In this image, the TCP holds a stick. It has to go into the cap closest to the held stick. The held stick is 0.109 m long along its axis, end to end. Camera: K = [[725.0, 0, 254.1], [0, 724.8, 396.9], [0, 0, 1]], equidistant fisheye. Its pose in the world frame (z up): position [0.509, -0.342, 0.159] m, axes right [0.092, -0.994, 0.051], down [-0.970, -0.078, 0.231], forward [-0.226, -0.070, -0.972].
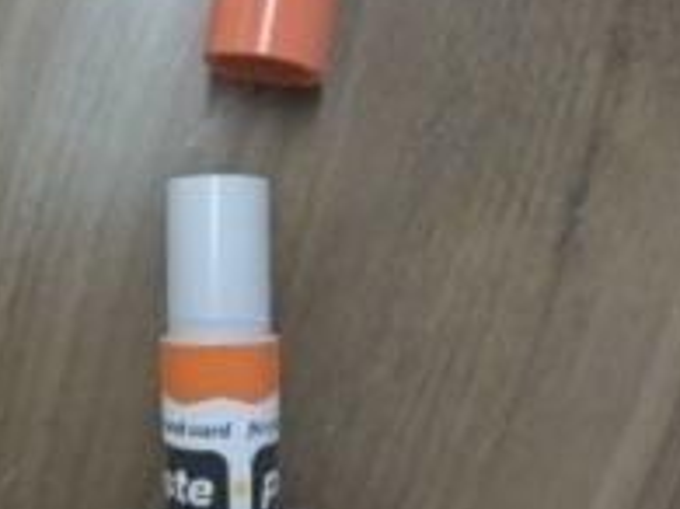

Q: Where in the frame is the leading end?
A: [217, 182]

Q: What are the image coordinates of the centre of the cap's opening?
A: [262, 69]

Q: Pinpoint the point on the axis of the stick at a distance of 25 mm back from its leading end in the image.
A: [218, 304]

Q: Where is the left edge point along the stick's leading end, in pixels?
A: [166, 183]

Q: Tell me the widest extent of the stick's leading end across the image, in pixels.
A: 102

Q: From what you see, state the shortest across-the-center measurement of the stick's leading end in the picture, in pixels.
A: 13

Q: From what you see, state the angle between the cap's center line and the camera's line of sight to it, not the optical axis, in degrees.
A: 77

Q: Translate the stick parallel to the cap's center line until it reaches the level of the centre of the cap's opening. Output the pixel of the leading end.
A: [237, 65]

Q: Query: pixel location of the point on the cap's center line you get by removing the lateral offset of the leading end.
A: [243, 185]

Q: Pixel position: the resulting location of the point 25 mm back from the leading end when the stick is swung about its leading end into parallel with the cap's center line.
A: [198, 303]

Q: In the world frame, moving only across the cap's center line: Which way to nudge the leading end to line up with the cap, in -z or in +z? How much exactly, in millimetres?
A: Unclear from this view: probably between 10.0 mm -z and 4.0 mm +z. I'd look again from closer, or from another side.

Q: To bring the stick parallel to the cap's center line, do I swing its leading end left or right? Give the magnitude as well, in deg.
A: 10 degrees right

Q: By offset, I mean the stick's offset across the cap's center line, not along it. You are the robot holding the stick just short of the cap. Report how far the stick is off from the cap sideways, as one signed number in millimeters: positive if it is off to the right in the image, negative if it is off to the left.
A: -5.3 mm

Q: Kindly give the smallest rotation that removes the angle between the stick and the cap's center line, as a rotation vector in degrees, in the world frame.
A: [0, -4, -10]

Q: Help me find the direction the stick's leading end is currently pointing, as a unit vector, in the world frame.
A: [0.99, 0.10, -0.07]

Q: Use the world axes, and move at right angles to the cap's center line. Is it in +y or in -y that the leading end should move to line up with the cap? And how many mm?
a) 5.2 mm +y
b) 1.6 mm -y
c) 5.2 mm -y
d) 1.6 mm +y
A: c

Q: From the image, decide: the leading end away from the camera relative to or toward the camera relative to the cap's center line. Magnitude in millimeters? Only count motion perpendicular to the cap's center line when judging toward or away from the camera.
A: Unclear from this view: probably between 10.0 mm toward and 4.0 mm away. A closer look or another angle would help.

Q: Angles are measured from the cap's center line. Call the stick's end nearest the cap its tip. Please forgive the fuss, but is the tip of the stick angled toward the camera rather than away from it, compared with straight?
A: No
